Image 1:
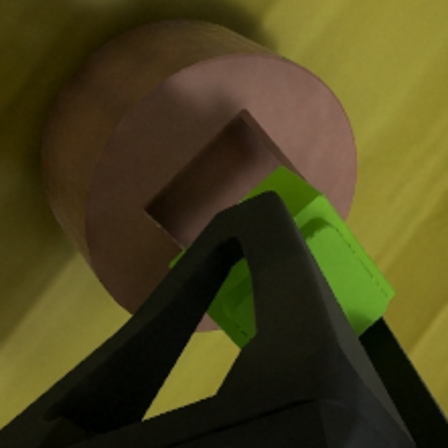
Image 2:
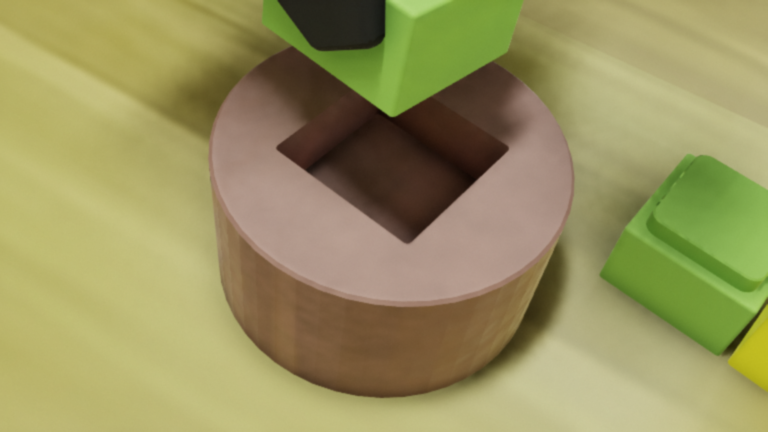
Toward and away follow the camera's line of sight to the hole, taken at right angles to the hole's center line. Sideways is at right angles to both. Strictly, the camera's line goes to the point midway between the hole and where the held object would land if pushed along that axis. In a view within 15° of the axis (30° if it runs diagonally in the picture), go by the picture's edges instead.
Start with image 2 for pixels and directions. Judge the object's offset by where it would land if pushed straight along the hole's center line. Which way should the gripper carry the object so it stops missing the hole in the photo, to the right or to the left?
It should carry it to the right.
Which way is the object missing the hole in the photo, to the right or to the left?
It's missing it to the left.
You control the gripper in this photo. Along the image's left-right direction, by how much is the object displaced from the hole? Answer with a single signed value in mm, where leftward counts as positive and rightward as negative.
+4.5 mm
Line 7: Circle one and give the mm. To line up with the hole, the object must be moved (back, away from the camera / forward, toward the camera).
Forward, toward the camera, 3.2 mm
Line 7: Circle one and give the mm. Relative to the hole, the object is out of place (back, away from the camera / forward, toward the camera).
Back, away from the camera, 3.2 mm
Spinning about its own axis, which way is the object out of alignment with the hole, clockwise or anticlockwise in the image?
It's out clockwise.
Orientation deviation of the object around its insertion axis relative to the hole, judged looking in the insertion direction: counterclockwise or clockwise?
clockwise
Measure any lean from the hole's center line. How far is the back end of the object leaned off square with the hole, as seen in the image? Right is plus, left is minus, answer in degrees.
2.8°
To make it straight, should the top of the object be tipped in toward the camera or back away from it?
It should be tipped 6.3 degrees in toward the camera.
